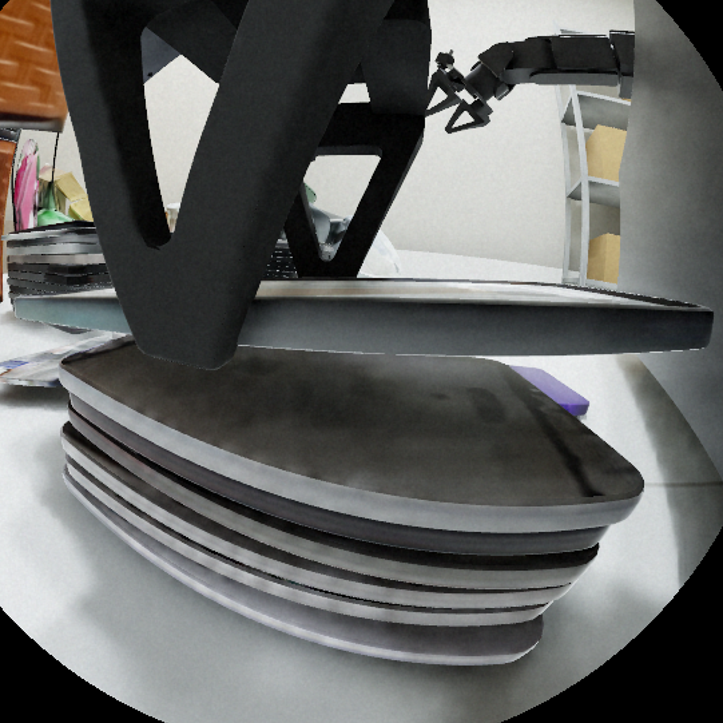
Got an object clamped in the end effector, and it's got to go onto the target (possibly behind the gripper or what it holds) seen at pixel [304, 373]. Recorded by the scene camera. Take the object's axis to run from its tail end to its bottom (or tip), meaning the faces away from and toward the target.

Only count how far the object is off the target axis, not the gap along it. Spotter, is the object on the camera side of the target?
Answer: No

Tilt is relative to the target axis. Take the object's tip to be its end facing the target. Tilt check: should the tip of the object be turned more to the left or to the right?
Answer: left

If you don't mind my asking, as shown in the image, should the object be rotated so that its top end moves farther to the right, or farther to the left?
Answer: Its top end should move 5° farther to the right.

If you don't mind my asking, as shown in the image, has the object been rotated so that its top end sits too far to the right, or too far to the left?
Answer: Its top end sits 5° too far to the left.

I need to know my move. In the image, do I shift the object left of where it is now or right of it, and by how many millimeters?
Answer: Right of it, 2.5 mm

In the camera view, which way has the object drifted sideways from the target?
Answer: To the left
